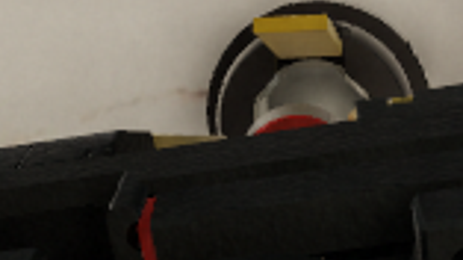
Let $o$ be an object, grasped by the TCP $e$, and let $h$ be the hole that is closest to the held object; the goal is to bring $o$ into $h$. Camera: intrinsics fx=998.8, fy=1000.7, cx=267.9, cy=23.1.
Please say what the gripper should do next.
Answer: Swing the object's tail end 5.3 degrees to the left and 8.6 degrees toward the top of the picture, pivoting on its leading end. Then guide it straight in.
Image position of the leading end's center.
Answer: (299,158)
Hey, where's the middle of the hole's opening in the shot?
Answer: (313,132)
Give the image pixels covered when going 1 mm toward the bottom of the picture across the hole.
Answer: 4.6
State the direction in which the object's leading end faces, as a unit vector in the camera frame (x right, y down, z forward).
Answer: [0.05, -0.22, 0.97]
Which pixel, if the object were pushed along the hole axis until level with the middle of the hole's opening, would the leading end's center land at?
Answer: (313,131)
